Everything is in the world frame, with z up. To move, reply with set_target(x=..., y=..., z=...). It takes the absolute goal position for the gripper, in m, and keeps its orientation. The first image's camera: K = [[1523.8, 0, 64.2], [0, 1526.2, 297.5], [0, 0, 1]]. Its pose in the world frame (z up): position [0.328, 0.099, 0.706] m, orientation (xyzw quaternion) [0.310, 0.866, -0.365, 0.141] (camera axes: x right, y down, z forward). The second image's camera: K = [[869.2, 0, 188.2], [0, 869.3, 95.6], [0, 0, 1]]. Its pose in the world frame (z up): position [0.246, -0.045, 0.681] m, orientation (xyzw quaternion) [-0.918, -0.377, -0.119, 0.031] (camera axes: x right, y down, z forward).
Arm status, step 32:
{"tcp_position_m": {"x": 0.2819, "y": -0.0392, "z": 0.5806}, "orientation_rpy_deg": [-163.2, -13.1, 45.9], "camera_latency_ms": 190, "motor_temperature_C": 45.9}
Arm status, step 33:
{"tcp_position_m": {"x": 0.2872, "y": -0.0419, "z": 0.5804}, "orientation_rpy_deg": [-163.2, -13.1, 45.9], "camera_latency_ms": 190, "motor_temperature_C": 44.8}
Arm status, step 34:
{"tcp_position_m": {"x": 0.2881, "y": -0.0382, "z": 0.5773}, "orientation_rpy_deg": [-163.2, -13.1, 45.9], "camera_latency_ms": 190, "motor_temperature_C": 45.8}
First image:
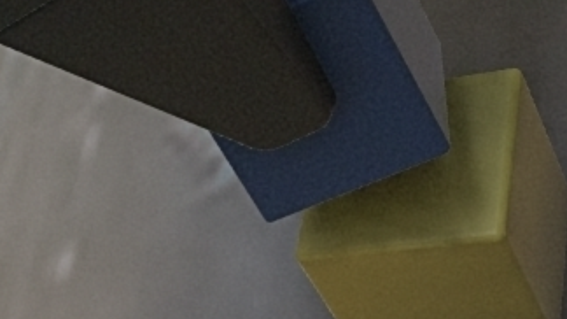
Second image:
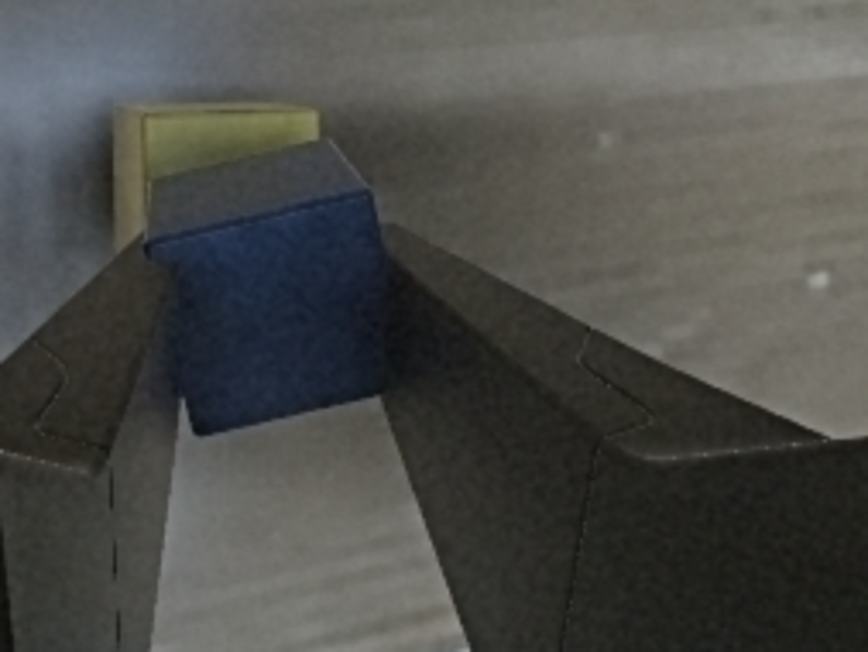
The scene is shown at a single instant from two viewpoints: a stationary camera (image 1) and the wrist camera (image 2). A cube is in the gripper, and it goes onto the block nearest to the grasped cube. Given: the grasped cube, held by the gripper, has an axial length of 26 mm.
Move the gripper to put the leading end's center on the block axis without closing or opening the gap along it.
set_target(x=0.2847, y=-0.0362, z=0.5773)

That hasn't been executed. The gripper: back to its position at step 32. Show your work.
Now at {"x": 0.2881, "y": -0.0382, "z": 0.5773}
Move by {"x": -0.0062, "y": -0.0010, "z": 0.0033}
x: 0.2881 - 0.0062 = 0.2819
y: -0.0382 - 0.0010 = -0.0392
z: 0.5773 + 0.0033 = 0.5806
Answer: set_target(x=0.2819, y=-0.0392, z=0.5806)
